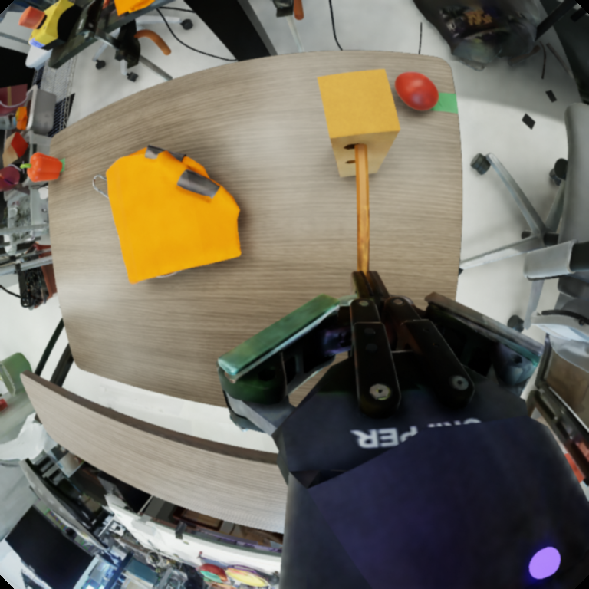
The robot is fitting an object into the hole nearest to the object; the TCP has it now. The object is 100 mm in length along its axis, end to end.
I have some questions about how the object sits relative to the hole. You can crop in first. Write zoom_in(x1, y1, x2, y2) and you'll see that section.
zoom_in(310, 110, 410, 210)
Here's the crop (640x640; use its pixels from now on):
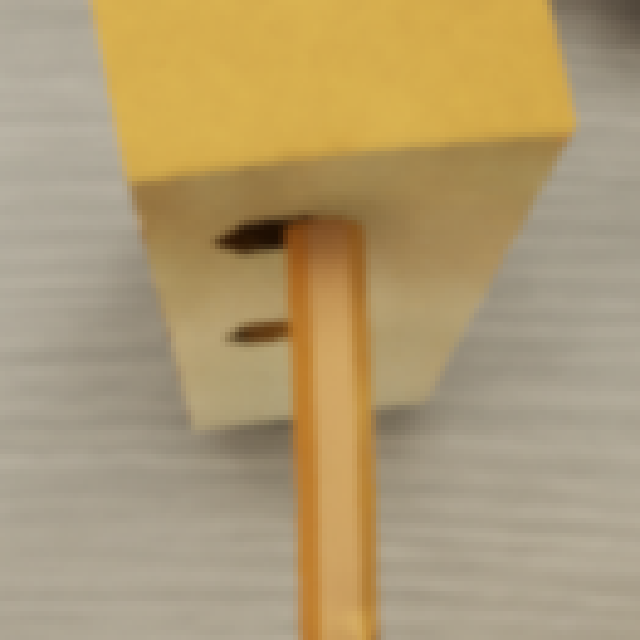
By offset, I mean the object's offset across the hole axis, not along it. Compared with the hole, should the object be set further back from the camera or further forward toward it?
Further back
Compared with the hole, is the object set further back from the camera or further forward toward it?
Further forward
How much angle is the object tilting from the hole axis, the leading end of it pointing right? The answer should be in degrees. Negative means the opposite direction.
7
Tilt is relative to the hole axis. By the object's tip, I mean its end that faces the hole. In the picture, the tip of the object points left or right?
right
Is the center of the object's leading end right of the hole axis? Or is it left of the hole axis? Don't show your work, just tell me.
Right
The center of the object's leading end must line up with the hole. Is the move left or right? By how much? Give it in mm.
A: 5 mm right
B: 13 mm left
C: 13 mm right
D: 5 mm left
D
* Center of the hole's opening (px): (275, 234)
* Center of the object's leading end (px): (324, 222)
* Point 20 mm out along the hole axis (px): (310, 433)
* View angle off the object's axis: 76°
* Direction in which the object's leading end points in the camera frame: [-0.04, -0.96, -0.28]
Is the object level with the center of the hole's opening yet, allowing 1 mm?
Yes
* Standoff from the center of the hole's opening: 0 mm
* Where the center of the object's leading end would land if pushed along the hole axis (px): (323, 217)
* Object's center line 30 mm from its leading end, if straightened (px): (378, 530)
